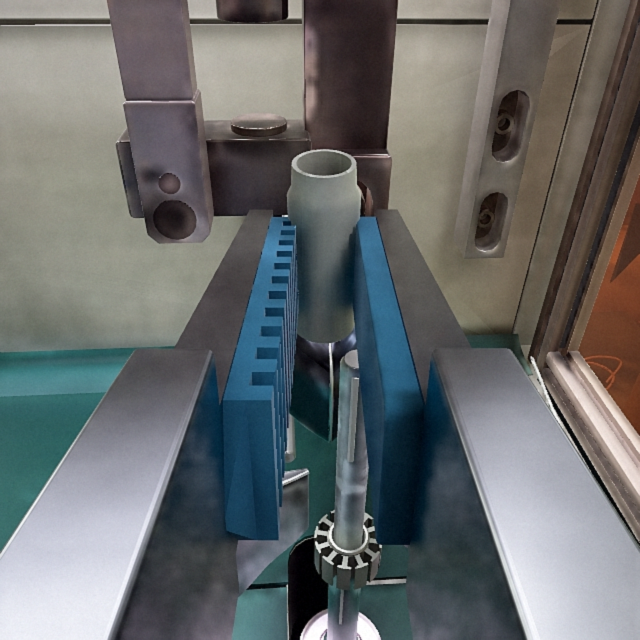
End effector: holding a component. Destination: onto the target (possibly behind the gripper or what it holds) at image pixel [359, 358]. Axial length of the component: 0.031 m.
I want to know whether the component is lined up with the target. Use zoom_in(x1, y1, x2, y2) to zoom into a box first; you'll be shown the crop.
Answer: zoom_in(180, 120, 470, 410)
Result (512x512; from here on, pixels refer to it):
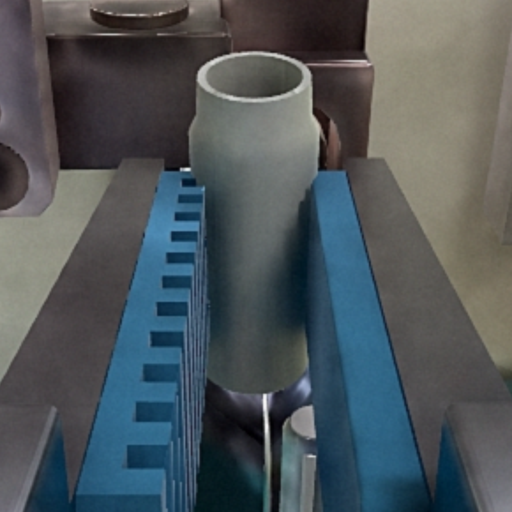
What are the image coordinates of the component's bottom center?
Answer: [253, 360]
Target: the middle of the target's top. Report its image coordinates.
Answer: [316, 421]
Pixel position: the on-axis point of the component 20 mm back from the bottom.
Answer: [253, 188]
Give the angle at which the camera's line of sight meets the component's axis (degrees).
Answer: 49
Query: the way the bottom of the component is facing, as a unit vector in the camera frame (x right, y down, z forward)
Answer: [0.00, 0.76, 0.65]
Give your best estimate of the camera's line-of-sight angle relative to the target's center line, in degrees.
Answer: 51
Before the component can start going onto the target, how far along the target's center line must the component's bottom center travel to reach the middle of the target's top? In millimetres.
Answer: 11.5 mm
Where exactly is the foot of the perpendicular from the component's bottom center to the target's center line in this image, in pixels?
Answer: [321, 336]
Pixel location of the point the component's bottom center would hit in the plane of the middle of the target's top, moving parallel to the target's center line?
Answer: [252, 447]
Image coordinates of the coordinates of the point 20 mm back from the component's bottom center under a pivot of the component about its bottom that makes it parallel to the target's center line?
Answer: [256, 178]
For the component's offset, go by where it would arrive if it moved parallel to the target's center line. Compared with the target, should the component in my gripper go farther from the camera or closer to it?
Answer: It should go farther from the camera.
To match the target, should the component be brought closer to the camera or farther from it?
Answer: Farther
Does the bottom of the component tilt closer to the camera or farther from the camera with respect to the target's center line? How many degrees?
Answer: 6° farther
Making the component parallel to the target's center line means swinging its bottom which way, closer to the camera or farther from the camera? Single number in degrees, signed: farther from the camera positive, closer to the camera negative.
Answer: -6
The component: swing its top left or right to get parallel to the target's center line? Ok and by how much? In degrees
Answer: 0°
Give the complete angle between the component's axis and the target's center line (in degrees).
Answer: 6
